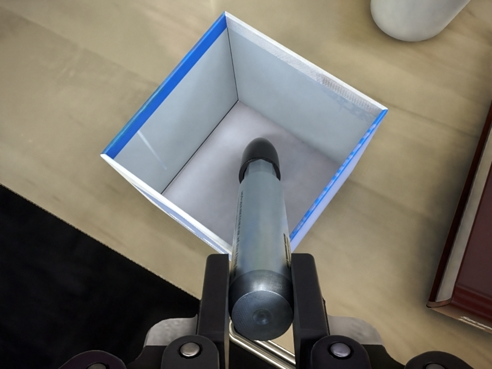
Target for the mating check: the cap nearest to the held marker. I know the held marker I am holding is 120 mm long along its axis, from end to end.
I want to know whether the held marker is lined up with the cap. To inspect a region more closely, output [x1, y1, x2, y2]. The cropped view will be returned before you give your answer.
[210, 130, 310, 230]
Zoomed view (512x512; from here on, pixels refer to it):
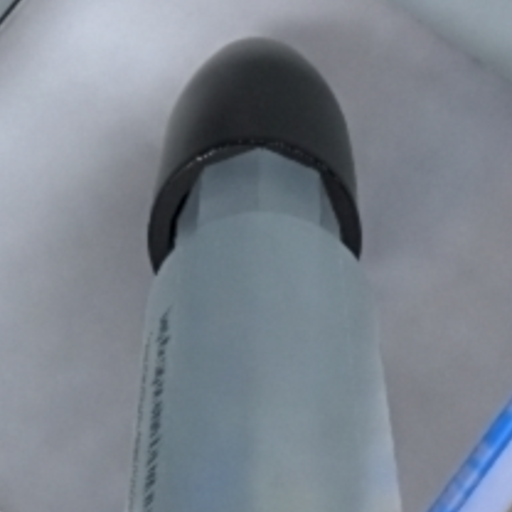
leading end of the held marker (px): (258, 223)
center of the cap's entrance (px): (254, 242)
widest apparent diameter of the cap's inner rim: 173 px
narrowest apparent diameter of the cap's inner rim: 160 px
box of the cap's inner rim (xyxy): [168, 160, 341, 321]
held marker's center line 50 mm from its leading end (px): (258, 434)
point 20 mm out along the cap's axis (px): (252, 320)
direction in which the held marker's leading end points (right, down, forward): [0.03, -0.37, 0.93]
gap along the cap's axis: 1.6 mm
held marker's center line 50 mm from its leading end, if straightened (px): (252, 443)
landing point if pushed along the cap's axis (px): (258, 218)
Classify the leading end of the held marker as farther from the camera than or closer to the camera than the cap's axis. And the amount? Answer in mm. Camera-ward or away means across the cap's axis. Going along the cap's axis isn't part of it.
closer, 2.7 mm
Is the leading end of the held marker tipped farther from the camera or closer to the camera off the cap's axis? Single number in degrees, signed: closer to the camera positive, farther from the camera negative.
-1.0
